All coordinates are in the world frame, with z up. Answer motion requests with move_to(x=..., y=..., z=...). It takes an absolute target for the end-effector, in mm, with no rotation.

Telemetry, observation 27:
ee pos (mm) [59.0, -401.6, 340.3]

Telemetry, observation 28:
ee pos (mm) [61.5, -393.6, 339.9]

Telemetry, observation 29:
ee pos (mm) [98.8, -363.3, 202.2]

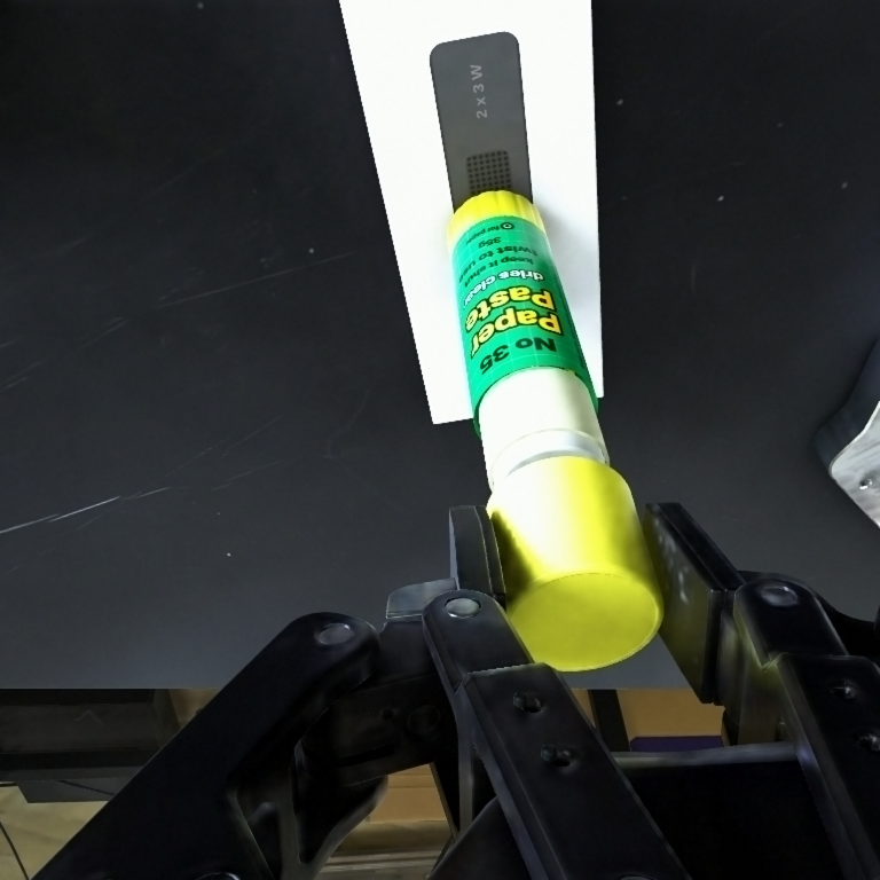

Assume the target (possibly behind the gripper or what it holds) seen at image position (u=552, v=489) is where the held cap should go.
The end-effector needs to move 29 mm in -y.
move_to(x=98.8, y=-392.3, z=202.2)

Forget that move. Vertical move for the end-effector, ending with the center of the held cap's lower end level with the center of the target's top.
move_to(x=98.8, y=-363.3, z=193.0)

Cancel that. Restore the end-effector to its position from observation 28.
move_to(x=61.5, y=-393.6, z=339.9)
